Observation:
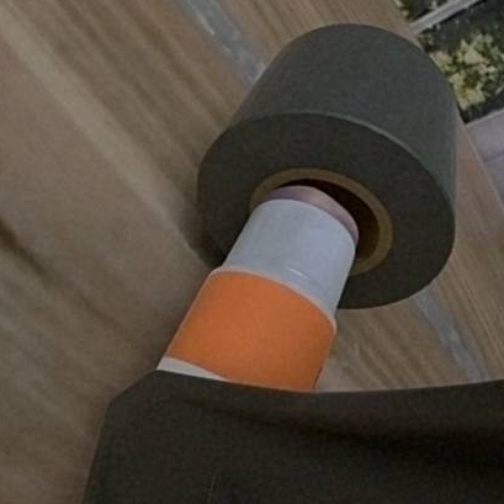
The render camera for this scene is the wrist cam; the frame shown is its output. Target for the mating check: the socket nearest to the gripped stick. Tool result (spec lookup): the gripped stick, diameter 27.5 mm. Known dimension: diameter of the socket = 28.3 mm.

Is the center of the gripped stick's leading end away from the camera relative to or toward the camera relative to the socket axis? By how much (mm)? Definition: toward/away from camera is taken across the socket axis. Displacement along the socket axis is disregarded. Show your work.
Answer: Leading end at (310, 218), socket at (319, 227)
Gap along the axis ≈ 1.0 mm
Pushed straight in, it lands at (311, 215)
Its miss has a component of 8.4 px toward the camera
Scale that way ≈ 3.07 px/mm
Offset = 8.4 / 3.07 = 2.7 mm
So: toward, 2.7 mm

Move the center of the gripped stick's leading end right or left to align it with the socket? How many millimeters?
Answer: right, 2.6 mm

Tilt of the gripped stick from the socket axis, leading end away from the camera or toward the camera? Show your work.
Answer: If it were straight, the gripped stick would be seen about 46° from end-on
It's seen about 53° from end-on
Its back end leans 53 - 46 = 7° away from the camera, so its leading end points toward the camera
So: toward

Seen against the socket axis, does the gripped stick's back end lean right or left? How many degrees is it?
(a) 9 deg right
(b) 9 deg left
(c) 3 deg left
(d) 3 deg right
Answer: c

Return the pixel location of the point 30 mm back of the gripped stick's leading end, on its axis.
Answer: (258, 332)

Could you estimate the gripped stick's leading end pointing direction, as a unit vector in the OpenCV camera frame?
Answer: [0.37, -0.70, 0.61]

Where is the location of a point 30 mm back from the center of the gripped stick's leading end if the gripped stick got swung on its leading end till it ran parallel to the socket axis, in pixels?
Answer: (268, 327)

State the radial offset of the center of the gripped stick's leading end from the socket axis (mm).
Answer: 3.8 mm
